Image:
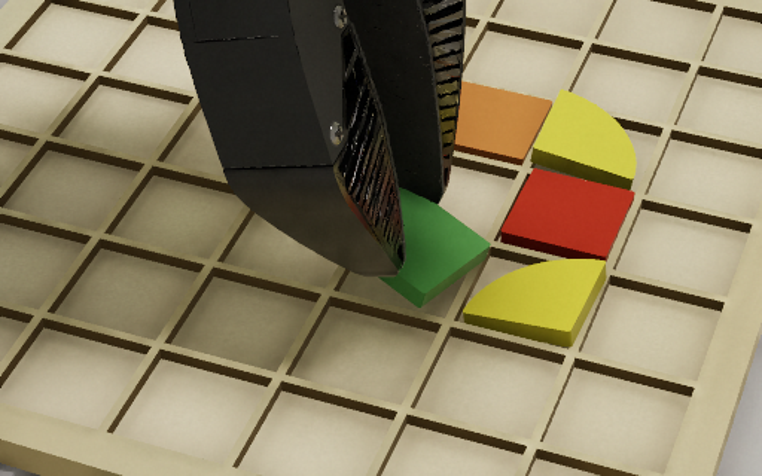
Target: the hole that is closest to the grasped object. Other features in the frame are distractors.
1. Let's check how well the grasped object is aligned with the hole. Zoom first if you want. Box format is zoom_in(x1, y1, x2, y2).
zoom_in(260, 130, 550, 420)
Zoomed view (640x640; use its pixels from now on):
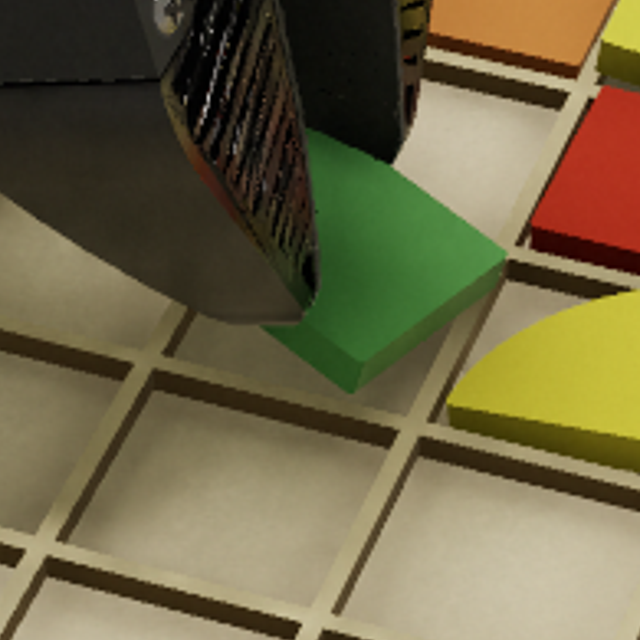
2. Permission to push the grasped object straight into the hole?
Not yet. Swing the grasped object's top 13° left and 3° to the far side, pivoting on its leading end. Twist it 19° counterclockwise, as seen from its top. Then push it straight in.
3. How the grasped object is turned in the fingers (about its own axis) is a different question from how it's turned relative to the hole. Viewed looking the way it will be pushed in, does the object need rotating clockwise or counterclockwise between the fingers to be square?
counterclockwise
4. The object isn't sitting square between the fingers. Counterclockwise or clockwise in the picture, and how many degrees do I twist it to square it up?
Counterclockwise, 18°
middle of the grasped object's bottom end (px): (331, 268)
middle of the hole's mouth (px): (327, 303)
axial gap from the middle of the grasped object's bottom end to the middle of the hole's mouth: 5.4 mm
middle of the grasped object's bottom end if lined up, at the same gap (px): (327, 265)
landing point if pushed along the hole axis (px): (330, 306)
